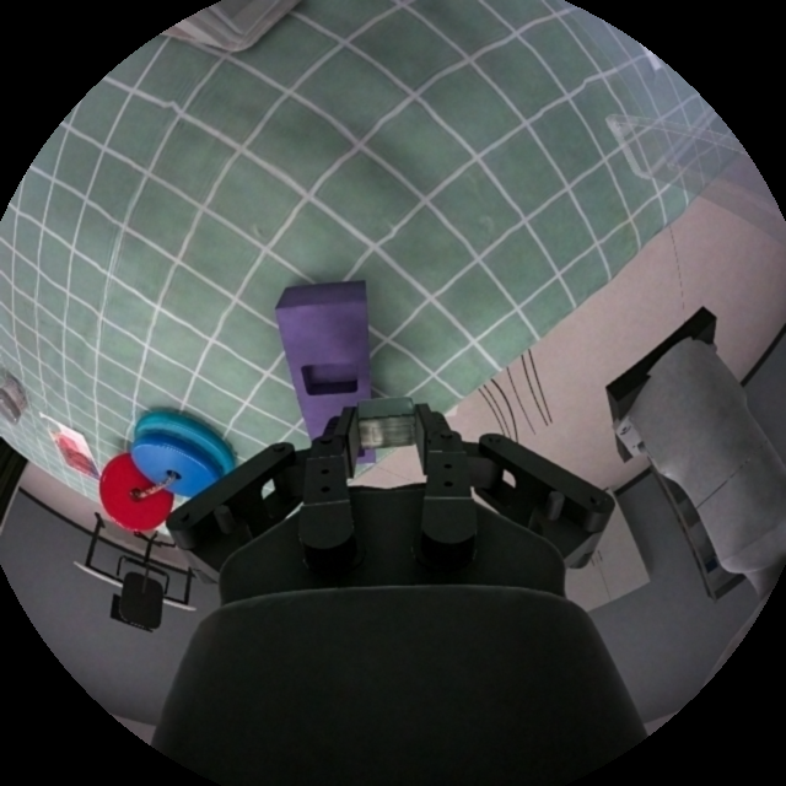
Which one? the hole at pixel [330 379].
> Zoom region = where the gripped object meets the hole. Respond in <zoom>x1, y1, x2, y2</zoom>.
<zoom>280, 270, 560, 550</zoom>
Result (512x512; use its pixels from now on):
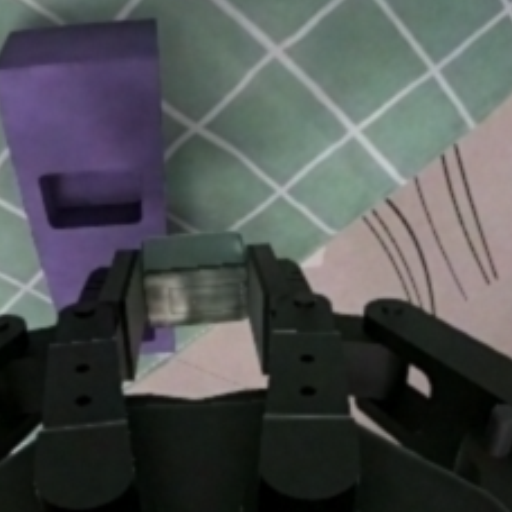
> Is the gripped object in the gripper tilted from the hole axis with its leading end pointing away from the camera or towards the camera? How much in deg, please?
away, 10.8 degrees
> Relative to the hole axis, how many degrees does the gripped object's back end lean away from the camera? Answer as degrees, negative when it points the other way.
-10.8
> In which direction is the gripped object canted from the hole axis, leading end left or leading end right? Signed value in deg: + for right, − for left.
2.1
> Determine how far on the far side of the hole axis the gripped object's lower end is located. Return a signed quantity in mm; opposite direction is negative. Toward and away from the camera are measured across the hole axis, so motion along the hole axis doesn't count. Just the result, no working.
9.2
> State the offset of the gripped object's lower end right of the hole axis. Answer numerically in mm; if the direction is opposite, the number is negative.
31.9
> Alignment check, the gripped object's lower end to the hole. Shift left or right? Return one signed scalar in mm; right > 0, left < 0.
-31.9
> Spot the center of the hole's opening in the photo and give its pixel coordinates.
(91, 200)
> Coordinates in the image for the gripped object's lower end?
(192, 260)
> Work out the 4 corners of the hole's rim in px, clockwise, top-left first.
(36, 175), (138, 167), (143, 223), (50, 229)
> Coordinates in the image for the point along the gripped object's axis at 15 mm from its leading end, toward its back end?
(195, 290)
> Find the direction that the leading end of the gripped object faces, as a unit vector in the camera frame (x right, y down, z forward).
[-0.08, -0.53, 0.84]
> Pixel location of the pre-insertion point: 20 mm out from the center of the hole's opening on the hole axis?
(88, 243)
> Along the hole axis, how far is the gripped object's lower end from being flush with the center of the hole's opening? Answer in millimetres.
19.9 mm
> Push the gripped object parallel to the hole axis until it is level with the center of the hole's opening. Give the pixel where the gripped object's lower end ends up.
(187, 218)
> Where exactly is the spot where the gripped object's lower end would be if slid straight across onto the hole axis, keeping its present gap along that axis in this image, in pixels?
(88, 242)
